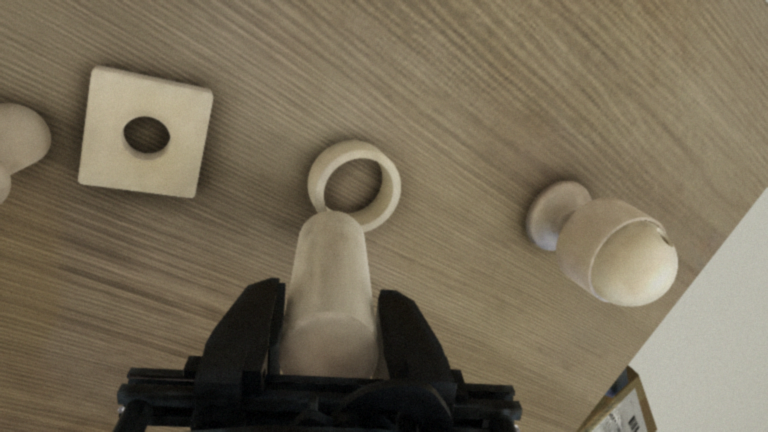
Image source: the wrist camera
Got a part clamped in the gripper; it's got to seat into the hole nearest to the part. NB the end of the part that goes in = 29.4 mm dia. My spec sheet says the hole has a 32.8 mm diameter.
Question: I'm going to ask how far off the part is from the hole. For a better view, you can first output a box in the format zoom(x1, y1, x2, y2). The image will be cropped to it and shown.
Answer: zoom(230, 110, 550, 430)
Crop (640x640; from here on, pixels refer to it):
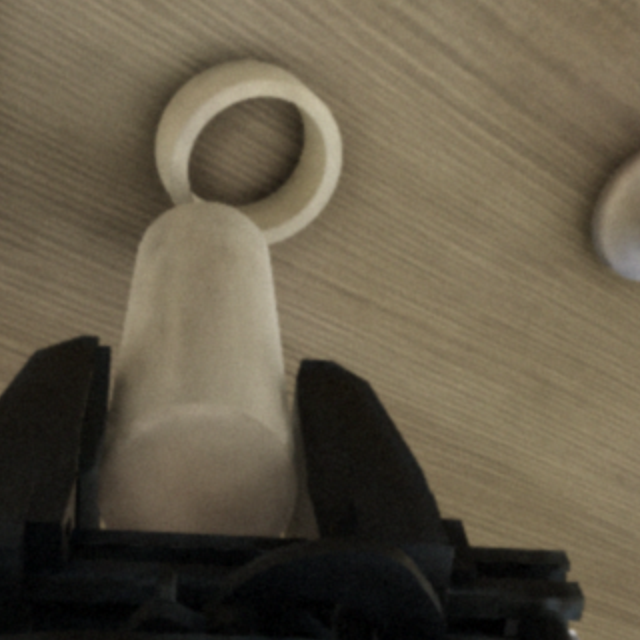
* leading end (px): (203, 262)
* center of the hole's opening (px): (258, 166)
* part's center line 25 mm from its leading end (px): (202, 308)
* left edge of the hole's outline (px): (187, 175)
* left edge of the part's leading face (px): (137, 266)
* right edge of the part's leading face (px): (269, 258)
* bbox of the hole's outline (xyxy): [188, 97, 326, 232]

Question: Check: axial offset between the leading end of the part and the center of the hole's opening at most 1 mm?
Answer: no
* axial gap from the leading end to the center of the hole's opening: 8.5 mm
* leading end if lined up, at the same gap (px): (269, 179)
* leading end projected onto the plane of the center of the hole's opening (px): (194, 246)

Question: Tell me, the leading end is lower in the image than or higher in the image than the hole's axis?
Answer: lower

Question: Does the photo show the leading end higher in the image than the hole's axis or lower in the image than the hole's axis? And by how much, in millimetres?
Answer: lower, 17.6 mm

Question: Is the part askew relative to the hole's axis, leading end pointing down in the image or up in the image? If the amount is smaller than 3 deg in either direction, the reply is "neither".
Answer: down

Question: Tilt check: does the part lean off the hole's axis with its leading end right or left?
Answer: right

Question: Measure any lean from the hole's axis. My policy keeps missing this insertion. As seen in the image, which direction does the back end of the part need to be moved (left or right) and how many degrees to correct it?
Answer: Right, 15 degrees

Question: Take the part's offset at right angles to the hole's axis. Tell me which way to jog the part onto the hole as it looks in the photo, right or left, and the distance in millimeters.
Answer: Right, 15.7 millimeters
